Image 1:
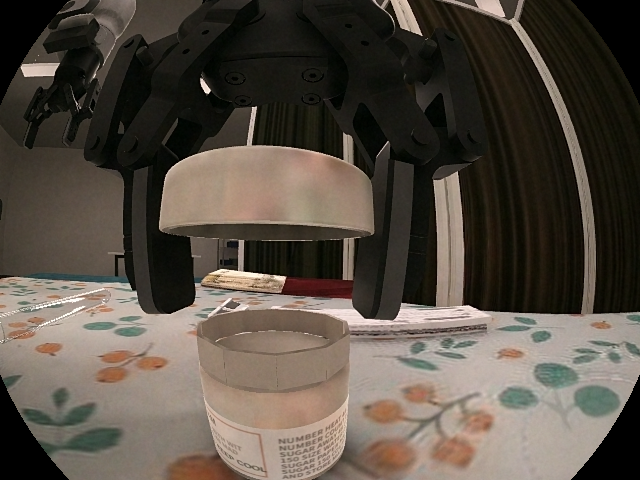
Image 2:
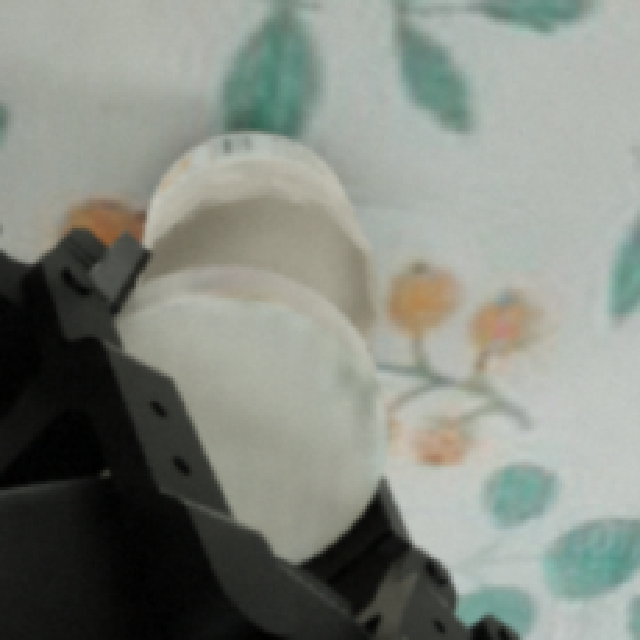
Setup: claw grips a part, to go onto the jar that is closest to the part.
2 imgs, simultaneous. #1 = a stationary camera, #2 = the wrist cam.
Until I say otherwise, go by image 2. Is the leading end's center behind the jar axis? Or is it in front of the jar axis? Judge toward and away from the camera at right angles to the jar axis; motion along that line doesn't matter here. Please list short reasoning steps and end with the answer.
Image 2: leading end at (221, 414), jar at (259, 308)
Image 1: leading end at (266, 235), jar at (272, 324)
Let g be the gap along the axis, d the offset away from image 2's camera, and s the offset to the right in image 2
s ≈ -8.5 mm
In image 2 it looks 17.2 mm out along the axis: 0.39 g + 0.92 d + 0.05 s = 17.2
In image 1 it looks 22.9 mm out along the axis: 0.96 g - 0.22 d + 0.18 s = 22.9
Solving: g = 27.2 mm, d = 7.6 mm
Answer: Behind
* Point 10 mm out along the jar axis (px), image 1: (272, 293)
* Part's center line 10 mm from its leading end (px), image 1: (267, 197)
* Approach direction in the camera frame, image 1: [-0.01, 1.00, -0.07]
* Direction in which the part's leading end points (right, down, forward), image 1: [0.00, 1.00, -0.06]
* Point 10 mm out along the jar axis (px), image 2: (262, 329)
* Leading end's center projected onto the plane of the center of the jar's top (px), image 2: (219, 347)
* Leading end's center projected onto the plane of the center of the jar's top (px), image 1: (267, 336)

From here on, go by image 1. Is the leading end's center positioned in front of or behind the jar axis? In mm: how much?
In front, 11.3 mm
